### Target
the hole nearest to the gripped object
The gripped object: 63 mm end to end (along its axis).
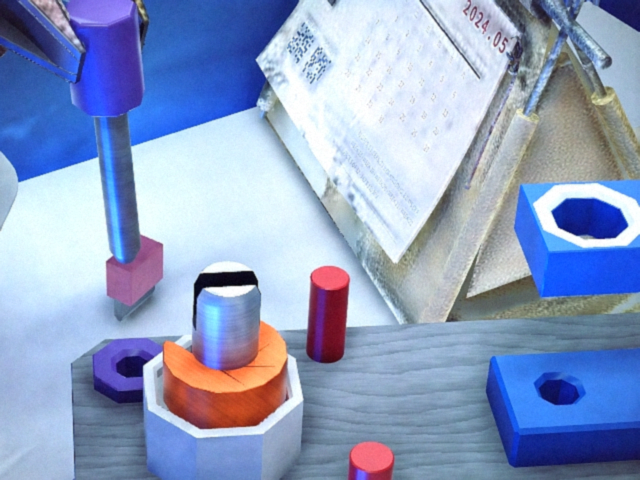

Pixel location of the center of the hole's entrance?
[132, 363]
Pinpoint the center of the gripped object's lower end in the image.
[126, 258]
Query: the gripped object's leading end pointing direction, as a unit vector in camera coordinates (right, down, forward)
[0.02, 0.79, 0.61]
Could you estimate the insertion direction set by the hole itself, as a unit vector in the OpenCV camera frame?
[-0.05, 0.80, 0.59]
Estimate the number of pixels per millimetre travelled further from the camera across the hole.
2.9
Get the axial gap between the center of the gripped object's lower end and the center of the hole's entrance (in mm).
27.9 mm
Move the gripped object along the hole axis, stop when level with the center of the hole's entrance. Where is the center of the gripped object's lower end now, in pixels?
[128, 356]
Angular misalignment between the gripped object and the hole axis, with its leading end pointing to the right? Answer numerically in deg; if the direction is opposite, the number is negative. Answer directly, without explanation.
4
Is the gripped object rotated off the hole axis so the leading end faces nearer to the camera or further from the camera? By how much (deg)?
Further, 1°
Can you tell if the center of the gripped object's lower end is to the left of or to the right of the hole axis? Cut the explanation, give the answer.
Left
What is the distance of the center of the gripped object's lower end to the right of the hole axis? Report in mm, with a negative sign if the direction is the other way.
-0.9
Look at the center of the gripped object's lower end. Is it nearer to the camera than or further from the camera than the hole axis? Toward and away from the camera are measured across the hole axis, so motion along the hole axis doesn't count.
Further
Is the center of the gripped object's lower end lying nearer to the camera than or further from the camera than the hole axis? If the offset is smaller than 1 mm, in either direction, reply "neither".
Further
